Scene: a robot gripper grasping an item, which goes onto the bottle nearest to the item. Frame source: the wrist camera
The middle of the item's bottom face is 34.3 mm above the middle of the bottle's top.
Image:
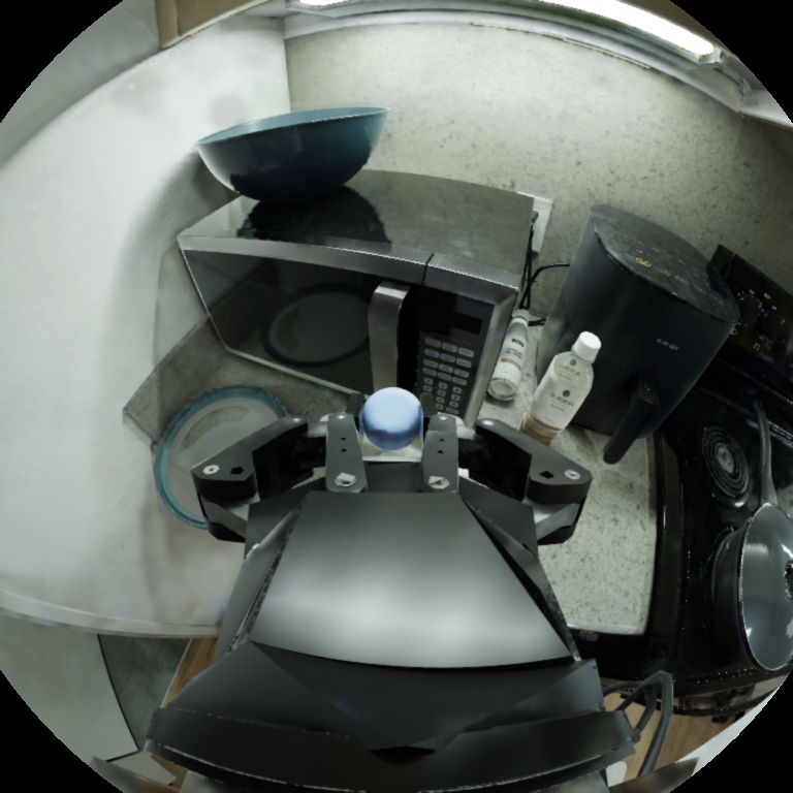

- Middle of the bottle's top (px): (392, 469)
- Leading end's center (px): (392, 423)
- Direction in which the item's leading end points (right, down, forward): [-0.01, 0.51, 0.86]
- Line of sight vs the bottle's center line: 24°
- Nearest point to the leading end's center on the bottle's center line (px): (392, 443)
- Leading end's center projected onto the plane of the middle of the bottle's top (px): (392, 452)
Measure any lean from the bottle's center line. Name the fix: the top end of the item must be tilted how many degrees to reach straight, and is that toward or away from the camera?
6 degrees away from the camera
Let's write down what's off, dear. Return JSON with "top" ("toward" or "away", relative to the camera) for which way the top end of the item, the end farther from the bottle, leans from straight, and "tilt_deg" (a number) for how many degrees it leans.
{"top": "toward", "tilt_deg": 6}
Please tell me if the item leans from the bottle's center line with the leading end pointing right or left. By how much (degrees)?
0°
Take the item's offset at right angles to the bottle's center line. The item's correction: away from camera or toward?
Toward the camera.
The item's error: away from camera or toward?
Away from the camera.
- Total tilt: 6°
